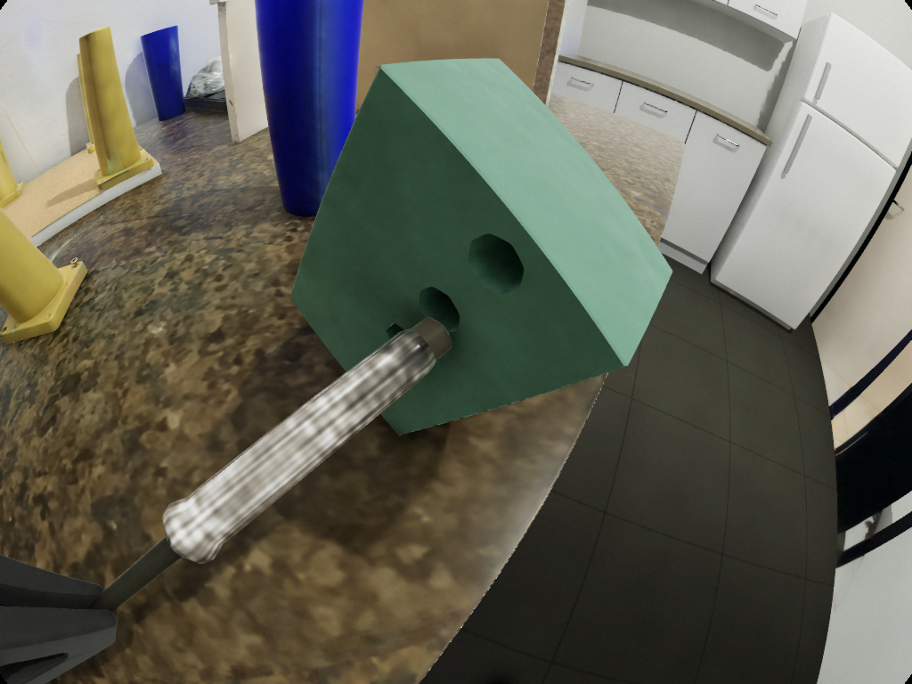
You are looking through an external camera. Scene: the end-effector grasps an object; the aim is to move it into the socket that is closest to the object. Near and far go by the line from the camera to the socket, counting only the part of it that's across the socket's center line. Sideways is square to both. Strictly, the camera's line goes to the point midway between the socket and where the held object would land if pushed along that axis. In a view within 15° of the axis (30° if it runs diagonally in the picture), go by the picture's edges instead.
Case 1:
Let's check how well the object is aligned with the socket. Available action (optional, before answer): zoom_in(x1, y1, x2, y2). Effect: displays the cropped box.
zoom_in(290, 280, 520, 510)
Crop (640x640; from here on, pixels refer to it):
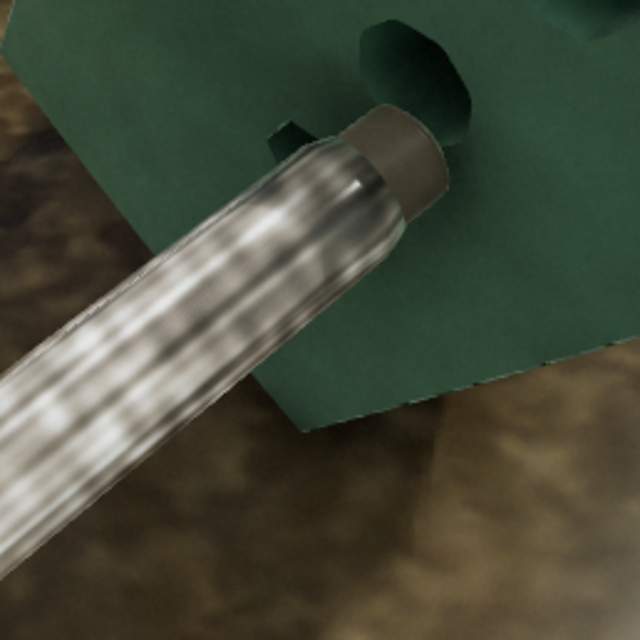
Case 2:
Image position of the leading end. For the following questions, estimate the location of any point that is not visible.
[421, 141]
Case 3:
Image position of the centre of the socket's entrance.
[412, 85]
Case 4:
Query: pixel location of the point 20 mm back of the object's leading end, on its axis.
[219, 300]
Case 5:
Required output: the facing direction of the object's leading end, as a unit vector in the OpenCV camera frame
[0.71, -0.58, 0.39]
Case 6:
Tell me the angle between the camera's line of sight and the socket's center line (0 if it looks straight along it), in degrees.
54
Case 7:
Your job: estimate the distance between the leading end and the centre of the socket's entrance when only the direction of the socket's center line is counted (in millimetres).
1.1
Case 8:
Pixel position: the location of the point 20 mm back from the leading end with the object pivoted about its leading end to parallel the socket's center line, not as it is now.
[237, 296]
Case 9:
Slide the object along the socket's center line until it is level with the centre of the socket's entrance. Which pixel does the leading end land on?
[431, 133]
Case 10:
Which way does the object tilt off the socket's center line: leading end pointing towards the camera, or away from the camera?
towards
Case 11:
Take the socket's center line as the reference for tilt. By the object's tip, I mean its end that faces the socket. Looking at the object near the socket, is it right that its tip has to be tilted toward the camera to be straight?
No
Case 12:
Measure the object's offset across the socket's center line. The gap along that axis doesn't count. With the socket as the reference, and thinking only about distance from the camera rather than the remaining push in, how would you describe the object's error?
Further from the camera than the target
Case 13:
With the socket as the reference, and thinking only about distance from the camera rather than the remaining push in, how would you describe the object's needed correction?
Closer to the camera
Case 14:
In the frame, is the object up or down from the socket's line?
It's down from the line in the frame.
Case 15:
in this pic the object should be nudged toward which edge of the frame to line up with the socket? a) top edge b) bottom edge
a
